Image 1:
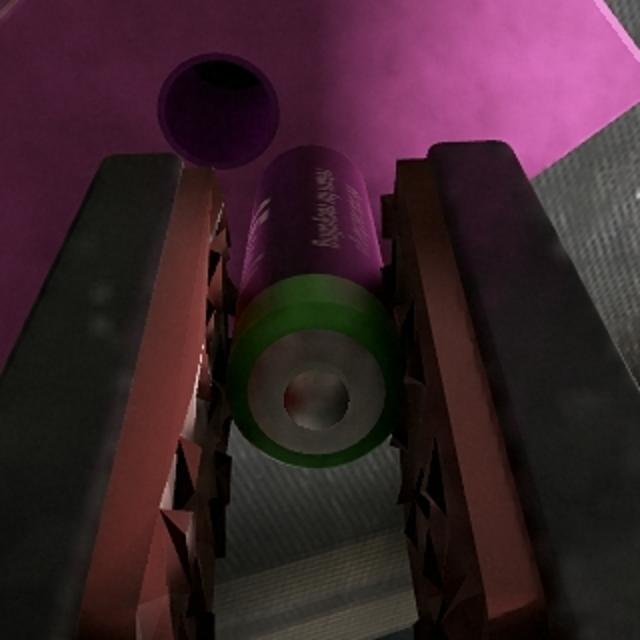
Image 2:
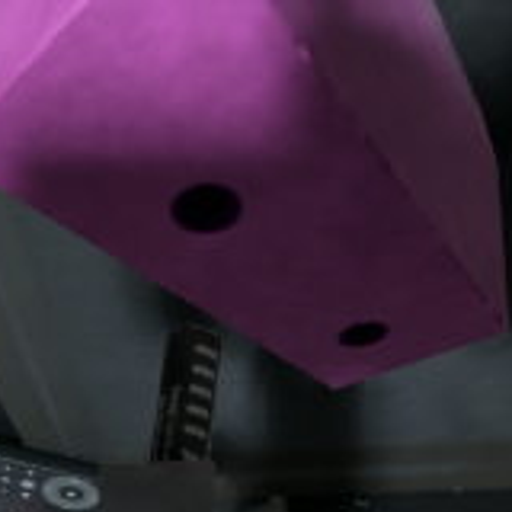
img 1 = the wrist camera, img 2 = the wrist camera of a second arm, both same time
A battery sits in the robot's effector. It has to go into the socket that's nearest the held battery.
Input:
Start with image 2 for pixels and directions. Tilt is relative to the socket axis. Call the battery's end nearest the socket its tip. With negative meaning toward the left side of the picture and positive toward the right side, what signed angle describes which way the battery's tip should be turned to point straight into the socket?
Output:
-10°

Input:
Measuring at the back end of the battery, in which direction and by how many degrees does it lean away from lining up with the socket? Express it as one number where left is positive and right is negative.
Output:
+10°

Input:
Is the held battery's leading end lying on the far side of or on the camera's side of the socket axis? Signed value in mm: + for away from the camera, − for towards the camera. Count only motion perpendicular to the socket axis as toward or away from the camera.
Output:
-11.5

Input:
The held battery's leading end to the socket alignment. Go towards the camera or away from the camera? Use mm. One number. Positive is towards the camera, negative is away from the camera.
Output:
-11.5

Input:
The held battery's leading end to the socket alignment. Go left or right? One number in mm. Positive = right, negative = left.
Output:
3.2

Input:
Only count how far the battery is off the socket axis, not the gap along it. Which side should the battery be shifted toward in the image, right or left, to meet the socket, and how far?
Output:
Right, 3.2 mm

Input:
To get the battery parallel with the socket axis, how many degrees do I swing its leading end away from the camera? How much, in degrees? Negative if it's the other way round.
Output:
-1
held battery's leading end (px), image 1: (311, 197)
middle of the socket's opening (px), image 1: (218, 112)
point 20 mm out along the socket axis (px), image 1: (203, 180)
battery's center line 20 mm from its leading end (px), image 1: (312, 263)
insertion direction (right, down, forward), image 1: [0.04, -0.51, 0.86]
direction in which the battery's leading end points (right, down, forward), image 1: [0.03, -0.35, 0.94]
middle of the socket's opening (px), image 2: (206, 210)
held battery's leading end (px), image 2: (195, 339)
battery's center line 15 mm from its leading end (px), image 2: (184, 420)
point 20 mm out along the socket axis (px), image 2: (211, 307)
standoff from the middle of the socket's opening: 31.9 mm
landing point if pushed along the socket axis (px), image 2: (187, 166)
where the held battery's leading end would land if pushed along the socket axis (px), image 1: (312, 83)

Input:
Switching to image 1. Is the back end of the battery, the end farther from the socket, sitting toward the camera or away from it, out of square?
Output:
Toward the camera

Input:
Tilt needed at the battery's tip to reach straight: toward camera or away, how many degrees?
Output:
Toward, 10°
